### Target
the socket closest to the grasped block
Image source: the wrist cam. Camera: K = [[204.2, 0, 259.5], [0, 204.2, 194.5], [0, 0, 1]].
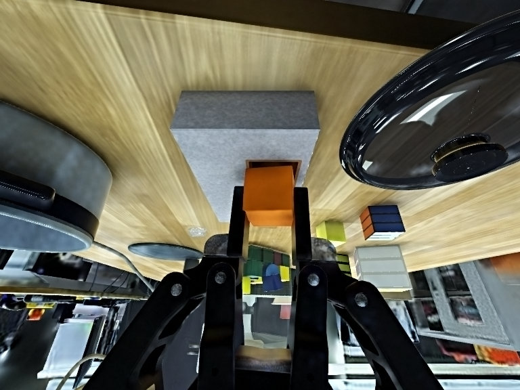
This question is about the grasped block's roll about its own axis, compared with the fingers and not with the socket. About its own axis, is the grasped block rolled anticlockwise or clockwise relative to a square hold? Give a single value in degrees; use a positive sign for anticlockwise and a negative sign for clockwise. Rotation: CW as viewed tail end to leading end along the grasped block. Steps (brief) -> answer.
Across its leading end, its midline runs from (251, 179) to (293, 177)
Square in the fingers, that would run from (250, 177) to (293, 179)
So it's rolled about 9° anticlockwise
Answer: 9
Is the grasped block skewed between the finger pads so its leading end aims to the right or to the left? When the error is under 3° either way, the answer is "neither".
neither
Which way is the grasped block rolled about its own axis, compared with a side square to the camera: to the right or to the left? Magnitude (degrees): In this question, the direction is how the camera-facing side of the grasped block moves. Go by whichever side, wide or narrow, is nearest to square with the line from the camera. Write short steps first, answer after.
Across its leading end, its midline runs from (251, 179) to (293, 177)
Square to the camera, that would run from (250, 177) to (293, 179)
So it's rolled about 10° to the left
Answer: 10° left
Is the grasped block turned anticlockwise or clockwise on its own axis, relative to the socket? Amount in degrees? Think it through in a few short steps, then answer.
Across its leading end, its midline runs from (251, 179) to (293, 177)
Matched to the socket, that would run from (250, 177) to (293, 179)
So it's rolled about 11° anticlockwise
Answer: 11° anticlockwise
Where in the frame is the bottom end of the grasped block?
(272, 178)
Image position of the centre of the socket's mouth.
(272, 175)
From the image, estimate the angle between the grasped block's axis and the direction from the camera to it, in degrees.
60
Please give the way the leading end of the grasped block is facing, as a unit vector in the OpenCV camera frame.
[0.06, -0.90, 0.43]
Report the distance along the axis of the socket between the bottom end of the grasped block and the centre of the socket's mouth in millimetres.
2.0 mm
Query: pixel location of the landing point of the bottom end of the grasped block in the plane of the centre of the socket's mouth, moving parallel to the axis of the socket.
(272, 175)
